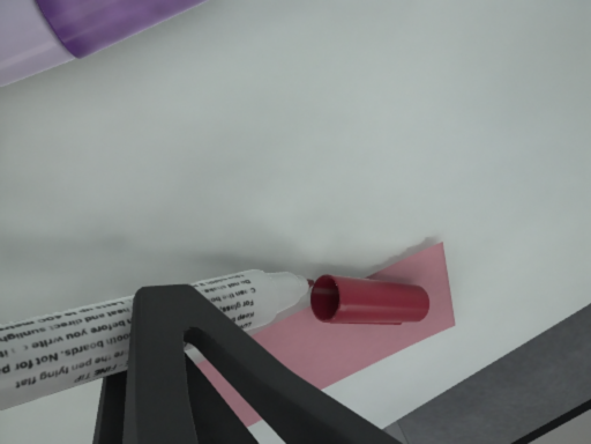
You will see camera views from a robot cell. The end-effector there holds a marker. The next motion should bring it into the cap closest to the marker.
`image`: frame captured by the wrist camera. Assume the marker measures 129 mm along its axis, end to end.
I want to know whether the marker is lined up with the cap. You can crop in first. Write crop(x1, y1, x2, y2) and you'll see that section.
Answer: crop(230, 210, 350, 330)
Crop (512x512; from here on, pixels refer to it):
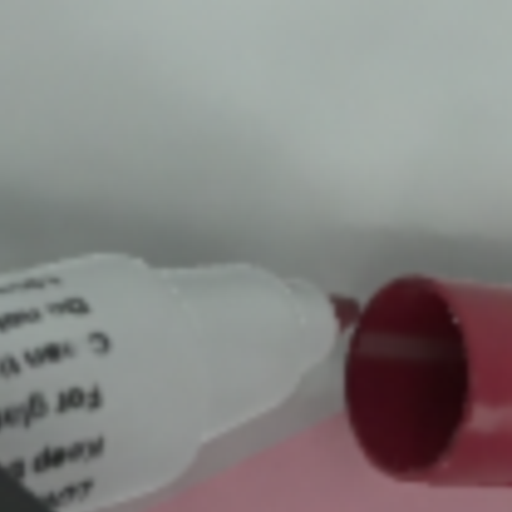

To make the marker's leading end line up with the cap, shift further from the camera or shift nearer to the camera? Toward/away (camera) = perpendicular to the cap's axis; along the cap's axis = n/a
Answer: nearer

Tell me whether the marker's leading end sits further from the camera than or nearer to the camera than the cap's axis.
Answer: further

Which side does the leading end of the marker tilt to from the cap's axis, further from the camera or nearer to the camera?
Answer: further

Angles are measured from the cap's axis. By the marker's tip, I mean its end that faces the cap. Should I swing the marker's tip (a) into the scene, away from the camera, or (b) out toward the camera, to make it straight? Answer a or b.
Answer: b

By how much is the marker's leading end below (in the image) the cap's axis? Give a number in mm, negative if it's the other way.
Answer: -5.1

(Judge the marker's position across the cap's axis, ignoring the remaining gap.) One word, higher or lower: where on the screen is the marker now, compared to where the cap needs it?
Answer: higher

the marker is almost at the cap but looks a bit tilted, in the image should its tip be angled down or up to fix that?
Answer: its tip should be angled down.

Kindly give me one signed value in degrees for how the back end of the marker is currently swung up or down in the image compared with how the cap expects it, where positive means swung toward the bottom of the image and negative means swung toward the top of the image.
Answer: +13°

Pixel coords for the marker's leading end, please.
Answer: (360, 307)

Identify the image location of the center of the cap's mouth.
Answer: (405, 377)

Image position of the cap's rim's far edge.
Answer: (349, 373)

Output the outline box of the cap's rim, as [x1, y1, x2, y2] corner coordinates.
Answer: [349, 287, 465, 470]

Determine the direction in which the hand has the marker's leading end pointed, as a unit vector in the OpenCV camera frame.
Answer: [0.67, -0.10, 0.74]

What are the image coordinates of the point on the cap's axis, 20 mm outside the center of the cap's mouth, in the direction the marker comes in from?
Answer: (190, 365)

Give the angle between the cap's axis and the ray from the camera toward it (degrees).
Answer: 50°

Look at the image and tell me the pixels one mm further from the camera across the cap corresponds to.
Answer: 8.5

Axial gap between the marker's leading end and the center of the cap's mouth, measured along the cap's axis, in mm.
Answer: 2.9 mm

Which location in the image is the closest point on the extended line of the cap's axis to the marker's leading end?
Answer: (376, 376)

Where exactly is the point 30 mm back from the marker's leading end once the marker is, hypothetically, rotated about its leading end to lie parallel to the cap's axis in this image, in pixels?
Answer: (22, 280)
